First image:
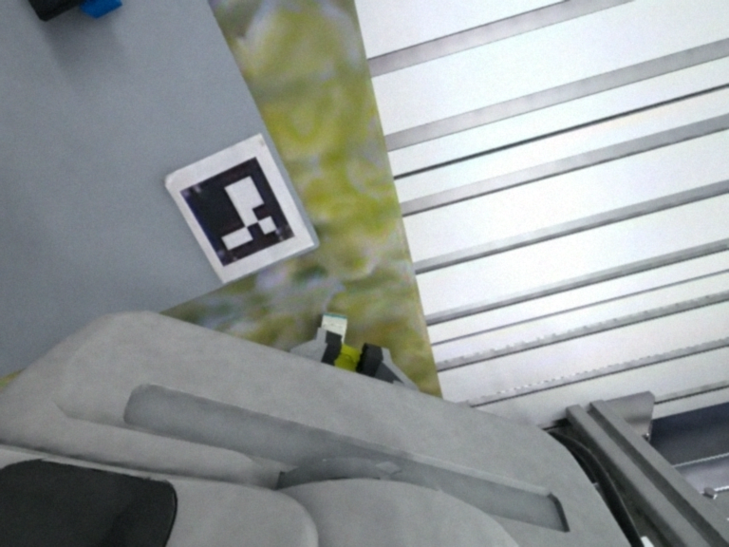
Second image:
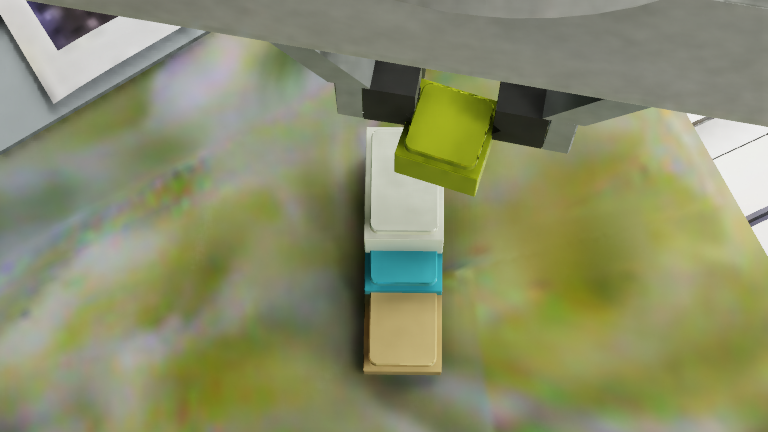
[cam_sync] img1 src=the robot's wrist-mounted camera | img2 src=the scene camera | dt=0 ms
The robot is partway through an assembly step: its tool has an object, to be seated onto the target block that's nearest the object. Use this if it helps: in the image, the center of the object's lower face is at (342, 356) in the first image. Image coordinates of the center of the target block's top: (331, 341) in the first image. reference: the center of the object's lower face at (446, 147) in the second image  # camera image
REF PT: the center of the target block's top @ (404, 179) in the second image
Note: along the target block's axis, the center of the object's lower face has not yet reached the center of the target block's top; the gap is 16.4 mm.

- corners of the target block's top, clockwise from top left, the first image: (323, 324), (344, 328), (338, 357), (317, 354)
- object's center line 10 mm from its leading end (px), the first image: (342, 366)
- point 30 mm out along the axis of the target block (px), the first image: (328, 369)
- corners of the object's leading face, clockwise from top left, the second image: (419, 97), (499, 122), (474, 197), (393, 172)
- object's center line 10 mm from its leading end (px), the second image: (449, 127)
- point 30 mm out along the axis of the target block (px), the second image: (405, 124)
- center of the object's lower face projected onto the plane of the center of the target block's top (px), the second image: (444, 176)
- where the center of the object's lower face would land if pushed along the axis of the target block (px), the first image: (343, 342)
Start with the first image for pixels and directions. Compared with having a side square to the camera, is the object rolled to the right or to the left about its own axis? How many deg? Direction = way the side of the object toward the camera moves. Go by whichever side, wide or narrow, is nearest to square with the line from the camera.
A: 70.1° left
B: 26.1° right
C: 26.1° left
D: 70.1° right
B
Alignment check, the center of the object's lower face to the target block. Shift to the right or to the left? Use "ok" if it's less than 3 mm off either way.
left
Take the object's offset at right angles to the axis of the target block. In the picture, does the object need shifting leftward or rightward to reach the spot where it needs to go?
It needs shifting leftward.
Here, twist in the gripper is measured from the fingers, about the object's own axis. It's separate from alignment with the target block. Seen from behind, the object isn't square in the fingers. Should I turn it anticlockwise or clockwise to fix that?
anticlockwise
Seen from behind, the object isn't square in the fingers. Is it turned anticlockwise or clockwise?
clockwise
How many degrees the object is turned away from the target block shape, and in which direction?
17.4° clockwise
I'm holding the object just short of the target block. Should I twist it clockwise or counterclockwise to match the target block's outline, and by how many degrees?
Counterclockwise, 17.4 degrees.
